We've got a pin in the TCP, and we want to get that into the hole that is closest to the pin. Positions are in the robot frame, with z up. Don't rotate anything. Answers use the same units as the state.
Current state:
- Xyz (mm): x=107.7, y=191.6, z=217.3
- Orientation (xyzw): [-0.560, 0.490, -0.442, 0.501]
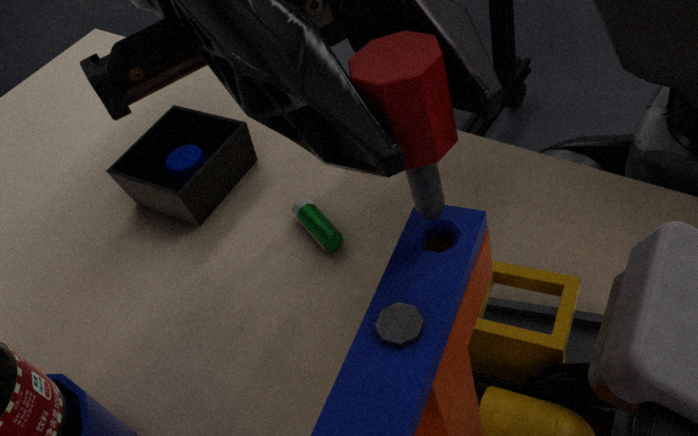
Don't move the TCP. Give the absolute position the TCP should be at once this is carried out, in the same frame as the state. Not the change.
x=107.7, y=191.6, z=217.3

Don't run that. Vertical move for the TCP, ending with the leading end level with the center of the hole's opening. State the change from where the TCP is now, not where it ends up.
x=0.0, y=0.0, z=-7.7
